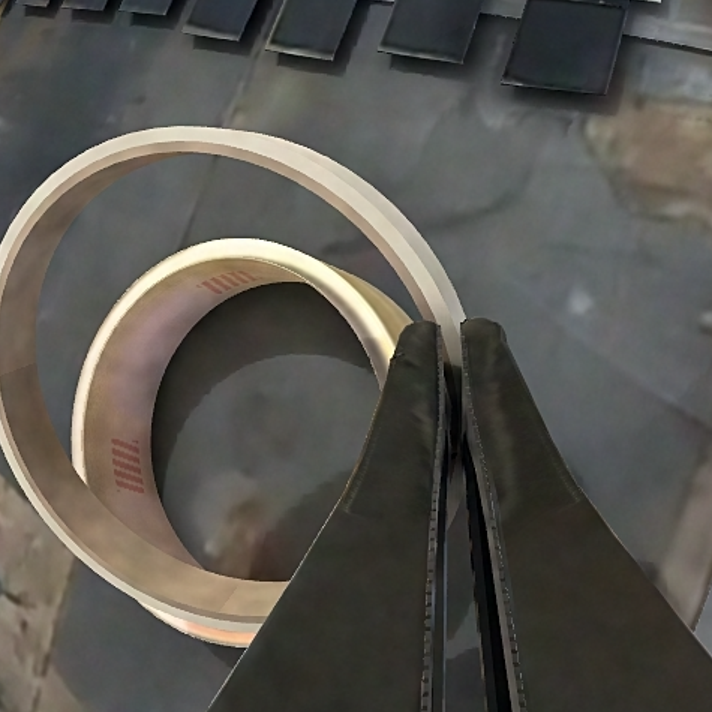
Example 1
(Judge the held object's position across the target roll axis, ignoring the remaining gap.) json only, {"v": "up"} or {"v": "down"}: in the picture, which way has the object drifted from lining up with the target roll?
{"v": "up"}
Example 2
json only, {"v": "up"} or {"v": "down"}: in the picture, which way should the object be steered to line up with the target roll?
{"v": "down"}
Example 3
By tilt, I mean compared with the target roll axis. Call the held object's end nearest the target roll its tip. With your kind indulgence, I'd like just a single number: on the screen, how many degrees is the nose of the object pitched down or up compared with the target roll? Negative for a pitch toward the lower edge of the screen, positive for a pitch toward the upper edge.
+21°
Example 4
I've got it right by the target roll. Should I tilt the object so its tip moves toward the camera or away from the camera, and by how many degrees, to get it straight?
Tip toward the camera, 14°
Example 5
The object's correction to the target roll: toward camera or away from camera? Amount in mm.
Away from camera, 21.0 mm.
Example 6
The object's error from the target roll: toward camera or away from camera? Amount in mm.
Toward camera, 21.0 mm.
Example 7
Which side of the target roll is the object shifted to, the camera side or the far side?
The camera side, 21.0 mm.
